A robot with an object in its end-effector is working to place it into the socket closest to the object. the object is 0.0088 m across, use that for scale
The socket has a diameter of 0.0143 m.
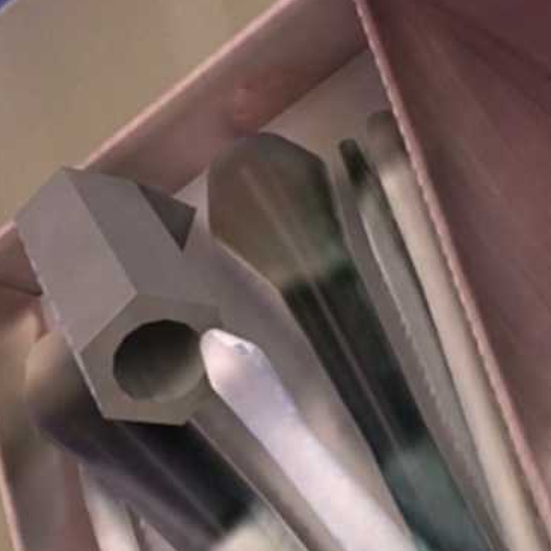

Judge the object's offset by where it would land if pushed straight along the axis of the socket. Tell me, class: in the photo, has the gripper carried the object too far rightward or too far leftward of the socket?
It has carried it too far rightward.
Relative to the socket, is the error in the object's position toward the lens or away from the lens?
Toward the lens
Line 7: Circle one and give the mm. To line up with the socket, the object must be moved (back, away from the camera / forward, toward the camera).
Back, away from the camera, 1 mm
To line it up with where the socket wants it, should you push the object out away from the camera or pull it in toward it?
Push out
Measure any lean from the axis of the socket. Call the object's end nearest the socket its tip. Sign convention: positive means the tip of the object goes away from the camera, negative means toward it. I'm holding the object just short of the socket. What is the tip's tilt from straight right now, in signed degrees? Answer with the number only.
-9
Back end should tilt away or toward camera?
toward
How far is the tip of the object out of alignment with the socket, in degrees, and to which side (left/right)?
4 degrees, left
